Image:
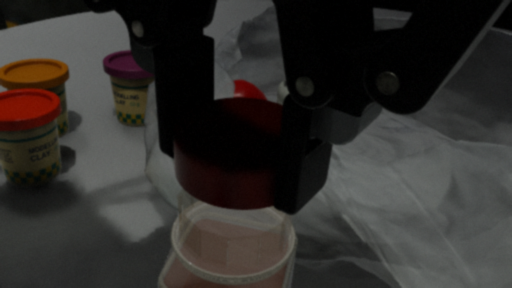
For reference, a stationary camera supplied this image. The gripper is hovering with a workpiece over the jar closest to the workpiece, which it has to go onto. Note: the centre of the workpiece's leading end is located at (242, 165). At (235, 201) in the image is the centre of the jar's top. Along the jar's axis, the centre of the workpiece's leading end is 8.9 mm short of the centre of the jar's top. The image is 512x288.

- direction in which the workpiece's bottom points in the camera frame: [-0.05, 0.84, 0.55]
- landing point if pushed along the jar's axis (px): (240, 187)
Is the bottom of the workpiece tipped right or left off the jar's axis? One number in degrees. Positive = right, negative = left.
+1
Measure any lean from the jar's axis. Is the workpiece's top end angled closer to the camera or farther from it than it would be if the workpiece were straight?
It's angled closer to the camera.
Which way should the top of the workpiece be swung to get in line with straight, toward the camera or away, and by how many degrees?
Away from the camera, 3°
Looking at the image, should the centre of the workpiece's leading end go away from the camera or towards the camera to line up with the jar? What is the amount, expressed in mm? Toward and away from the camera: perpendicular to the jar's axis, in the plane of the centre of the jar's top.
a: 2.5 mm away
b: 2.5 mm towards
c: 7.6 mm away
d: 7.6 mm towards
d
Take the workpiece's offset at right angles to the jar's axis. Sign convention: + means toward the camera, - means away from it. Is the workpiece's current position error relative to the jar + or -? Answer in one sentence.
The error is -.
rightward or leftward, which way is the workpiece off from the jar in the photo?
rightward
